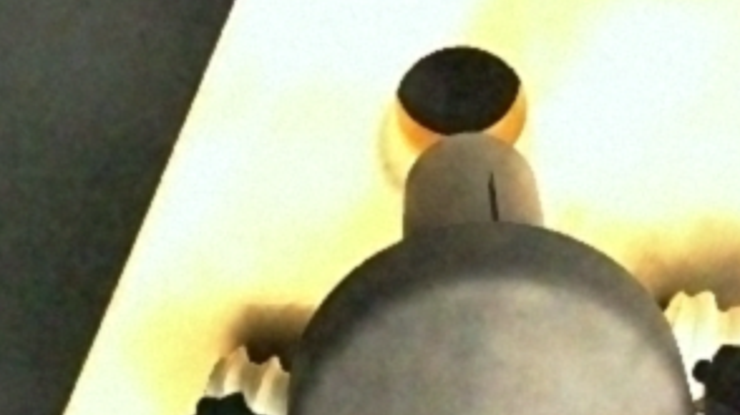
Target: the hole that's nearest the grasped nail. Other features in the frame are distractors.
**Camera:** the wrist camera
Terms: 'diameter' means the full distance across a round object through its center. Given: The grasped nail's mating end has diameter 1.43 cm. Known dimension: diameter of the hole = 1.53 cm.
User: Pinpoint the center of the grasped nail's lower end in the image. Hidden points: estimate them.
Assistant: (470, 193)
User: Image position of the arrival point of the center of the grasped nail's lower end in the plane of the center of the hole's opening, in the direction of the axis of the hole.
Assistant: (464, 128)
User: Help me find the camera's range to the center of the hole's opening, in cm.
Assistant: 21.3 cm
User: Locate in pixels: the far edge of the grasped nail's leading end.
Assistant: (476, 254)
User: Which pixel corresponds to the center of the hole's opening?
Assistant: (460, 109)
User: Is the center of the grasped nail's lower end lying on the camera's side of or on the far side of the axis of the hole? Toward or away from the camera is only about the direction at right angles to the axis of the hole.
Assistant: Far side
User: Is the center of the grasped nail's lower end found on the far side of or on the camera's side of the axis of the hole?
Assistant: Far side
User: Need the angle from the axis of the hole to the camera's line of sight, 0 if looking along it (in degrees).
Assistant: 20 degrees
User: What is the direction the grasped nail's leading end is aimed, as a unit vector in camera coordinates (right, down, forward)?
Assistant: [-0.01, -0.32, 0.95]
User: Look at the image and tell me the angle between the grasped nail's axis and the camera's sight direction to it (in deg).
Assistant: 22 degrees
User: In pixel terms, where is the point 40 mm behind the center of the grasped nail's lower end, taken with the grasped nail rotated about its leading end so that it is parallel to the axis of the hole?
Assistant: (488, 375)
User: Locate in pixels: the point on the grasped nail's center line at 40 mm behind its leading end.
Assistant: (485, 373)
